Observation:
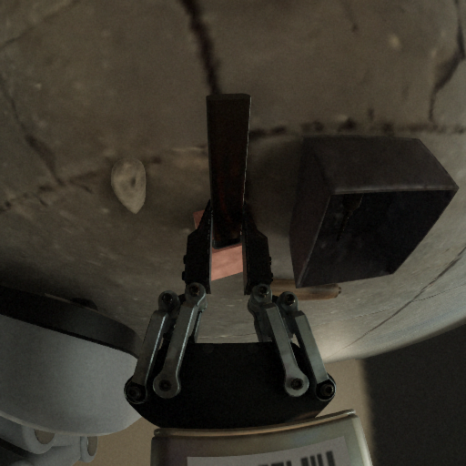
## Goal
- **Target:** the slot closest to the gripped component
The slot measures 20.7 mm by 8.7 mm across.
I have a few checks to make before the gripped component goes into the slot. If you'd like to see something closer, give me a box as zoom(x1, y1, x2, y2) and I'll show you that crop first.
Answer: zoom(170, 160, 300, 290)
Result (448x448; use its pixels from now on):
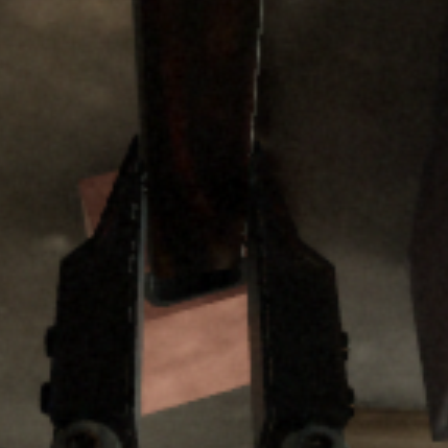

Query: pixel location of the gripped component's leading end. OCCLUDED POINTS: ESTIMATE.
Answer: (195, 258)

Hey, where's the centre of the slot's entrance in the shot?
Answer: (196, 277)

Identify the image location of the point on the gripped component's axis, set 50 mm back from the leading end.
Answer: (197, 73)

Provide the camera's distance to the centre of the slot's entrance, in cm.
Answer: 18.7 cm

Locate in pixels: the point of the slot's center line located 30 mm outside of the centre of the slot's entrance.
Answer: (195, 190)

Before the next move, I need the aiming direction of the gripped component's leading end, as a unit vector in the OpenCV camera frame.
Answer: [-0.03, 0.61, 0.79]

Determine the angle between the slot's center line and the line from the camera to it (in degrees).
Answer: 35°

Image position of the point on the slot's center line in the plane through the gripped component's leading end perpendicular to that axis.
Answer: (196, 242)

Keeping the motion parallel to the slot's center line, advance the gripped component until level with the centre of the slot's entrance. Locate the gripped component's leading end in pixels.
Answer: (195, 293)

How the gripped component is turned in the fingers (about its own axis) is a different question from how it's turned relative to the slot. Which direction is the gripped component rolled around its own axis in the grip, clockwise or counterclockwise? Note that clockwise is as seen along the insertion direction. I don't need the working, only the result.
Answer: counterclockwise

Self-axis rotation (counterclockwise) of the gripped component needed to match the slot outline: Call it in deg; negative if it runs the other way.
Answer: 6

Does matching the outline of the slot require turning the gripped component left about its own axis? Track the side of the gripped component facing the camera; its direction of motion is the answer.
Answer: no

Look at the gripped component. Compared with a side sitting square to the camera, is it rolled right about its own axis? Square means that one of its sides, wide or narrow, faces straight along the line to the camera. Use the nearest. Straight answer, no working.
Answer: yes

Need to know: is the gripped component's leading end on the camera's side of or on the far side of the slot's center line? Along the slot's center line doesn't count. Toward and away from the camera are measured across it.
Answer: camera's side

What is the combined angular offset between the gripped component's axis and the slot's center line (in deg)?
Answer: 1°
